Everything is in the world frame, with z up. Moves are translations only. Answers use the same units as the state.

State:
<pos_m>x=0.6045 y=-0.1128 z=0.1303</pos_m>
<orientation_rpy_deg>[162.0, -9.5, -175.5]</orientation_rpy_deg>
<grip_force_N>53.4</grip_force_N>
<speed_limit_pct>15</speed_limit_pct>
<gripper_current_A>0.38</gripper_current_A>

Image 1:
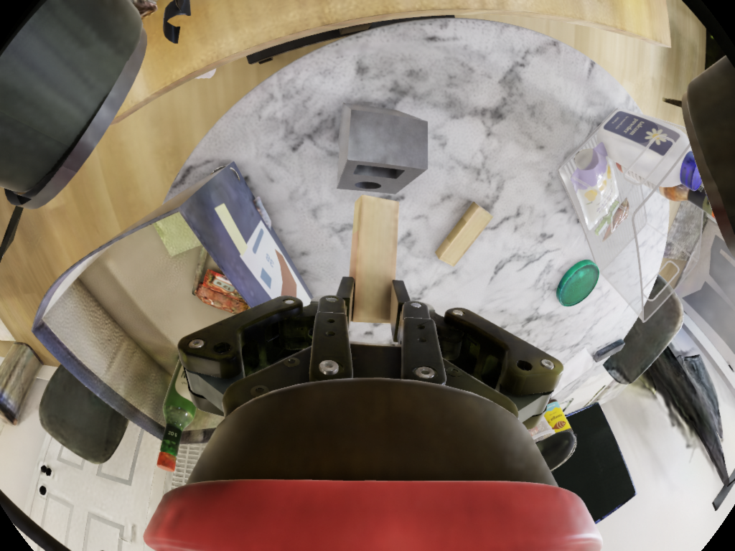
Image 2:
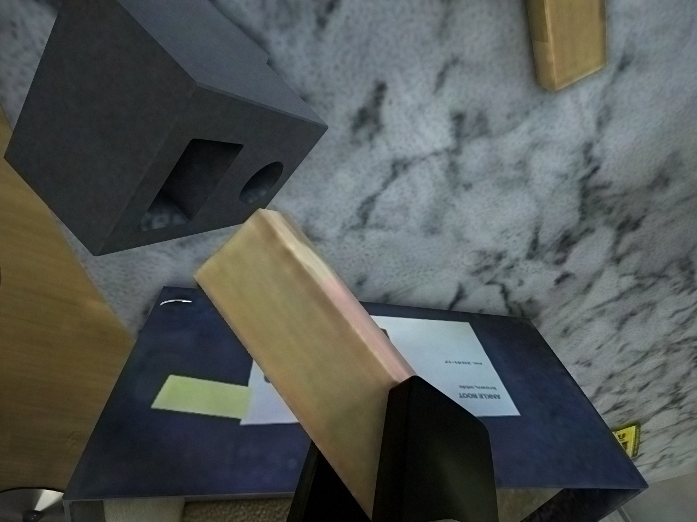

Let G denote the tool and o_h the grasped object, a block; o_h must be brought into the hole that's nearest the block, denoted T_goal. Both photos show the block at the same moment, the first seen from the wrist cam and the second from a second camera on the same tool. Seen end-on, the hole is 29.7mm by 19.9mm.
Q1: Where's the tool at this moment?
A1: x=0.6045 y=-0.1128 z=0.1303
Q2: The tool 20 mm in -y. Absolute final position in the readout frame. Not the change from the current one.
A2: x=0.6045 y=-0.1328 z=0.1303
